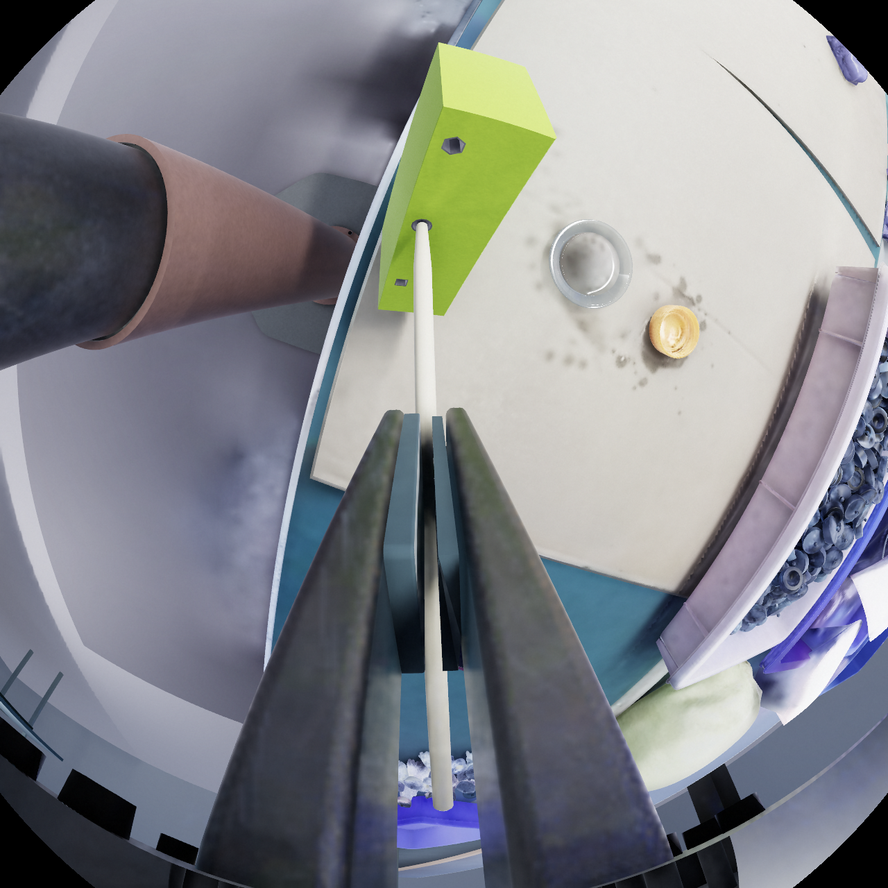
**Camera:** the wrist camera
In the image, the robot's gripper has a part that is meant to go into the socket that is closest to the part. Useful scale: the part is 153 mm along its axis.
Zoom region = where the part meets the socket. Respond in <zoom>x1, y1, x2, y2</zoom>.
<zoom>370, 180, 490, 300</zoom>
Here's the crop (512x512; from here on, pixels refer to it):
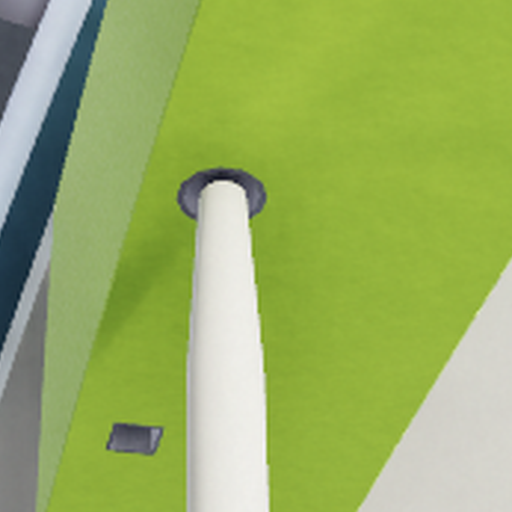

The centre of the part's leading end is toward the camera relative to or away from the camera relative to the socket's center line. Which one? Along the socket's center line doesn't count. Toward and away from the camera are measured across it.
toward

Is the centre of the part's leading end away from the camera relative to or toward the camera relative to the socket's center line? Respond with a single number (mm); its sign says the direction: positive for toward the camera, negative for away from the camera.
4.1

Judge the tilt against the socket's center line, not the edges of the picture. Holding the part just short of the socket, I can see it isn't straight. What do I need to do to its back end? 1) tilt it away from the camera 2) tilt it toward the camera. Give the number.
1

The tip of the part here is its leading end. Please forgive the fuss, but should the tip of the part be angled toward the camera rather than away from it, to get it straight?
Yes

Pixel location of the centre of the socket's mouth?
(221, 197)

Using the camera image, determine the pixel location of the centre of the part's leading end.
(222, 194)

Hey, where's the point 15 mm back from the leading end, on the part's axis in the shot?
(224, 339)

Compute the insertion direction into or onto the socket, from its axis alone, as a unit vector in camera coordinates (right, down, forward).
[-0.03, -0.98, 0.20]

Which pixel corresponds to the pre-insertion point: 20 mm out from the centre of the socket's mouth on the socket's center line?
(223, 406)

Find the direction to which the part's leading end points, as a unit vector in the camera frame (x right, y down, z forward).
[-0.04, -0.96, 0.29]

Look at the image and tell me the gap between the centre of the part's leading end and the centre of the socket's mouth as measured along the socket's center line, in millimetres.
3.5

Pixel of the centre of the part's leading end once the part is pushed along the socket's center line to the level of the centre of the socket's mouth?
(222, 160)
